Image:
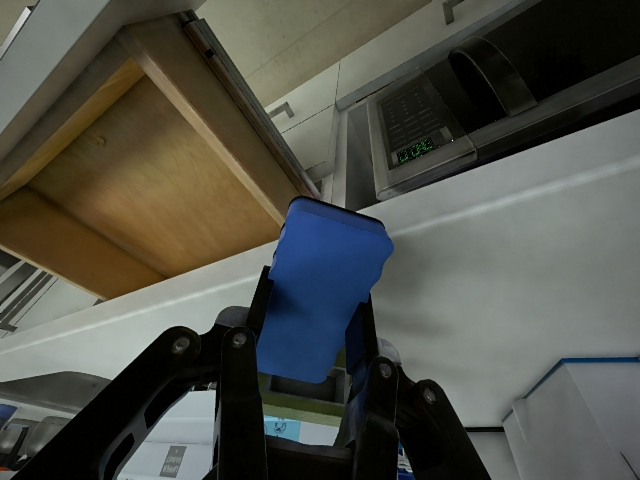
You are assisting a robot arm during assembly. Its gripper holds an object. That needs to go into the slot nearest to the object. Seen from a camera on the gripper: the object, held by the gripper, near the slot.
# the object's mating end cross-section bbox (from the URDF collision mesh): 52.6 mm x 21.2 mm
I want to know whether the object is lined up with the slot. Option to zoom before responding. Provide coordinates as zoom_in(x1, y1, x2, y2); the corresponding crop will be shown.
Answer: zoom_in(110, 160, 430, 480)
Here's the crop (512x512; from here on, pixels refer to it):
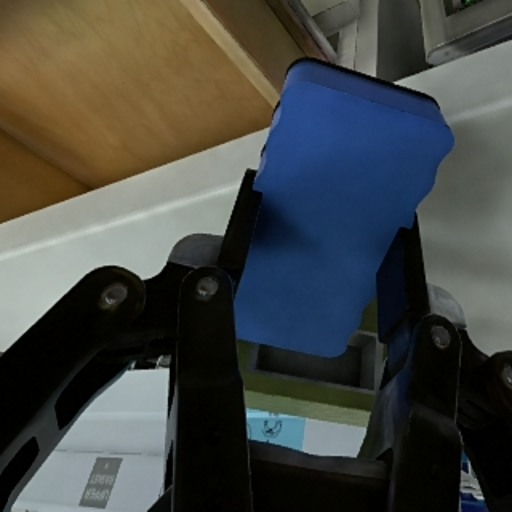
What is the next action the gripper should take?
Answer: Swing the object's rear end 3° left and 20° toward the bottom of the picture, pivoting on its leading end. Move the object 21.6 mm right and 4.2 mm toward the bottom of the picture. Then slide it straight in.
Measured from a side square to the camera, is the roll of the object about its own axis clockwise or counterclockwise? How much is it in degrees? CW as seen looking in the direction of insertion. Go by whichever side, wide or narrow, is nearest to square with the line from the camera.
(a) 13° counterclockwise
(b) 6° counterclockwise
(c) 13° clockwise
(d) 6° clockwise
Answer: a
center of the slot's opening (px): (318, 351)
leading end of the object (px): (279, 323)
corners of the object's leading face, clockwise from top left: (228, 290), (333, 314), (334, 360), (216, 335)
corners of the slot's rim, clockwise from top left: (264, 314), (376, 336), (375, 390), (253, 369)
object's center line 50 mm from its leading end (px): (316, 231)
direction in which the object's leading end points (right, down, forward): [-0.32, 0.85, 0.42]
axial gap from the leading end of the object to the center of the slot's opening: 18.6 mm
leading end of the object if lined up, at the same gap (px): (330, 339)
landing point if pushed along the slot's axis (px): (271, 337)
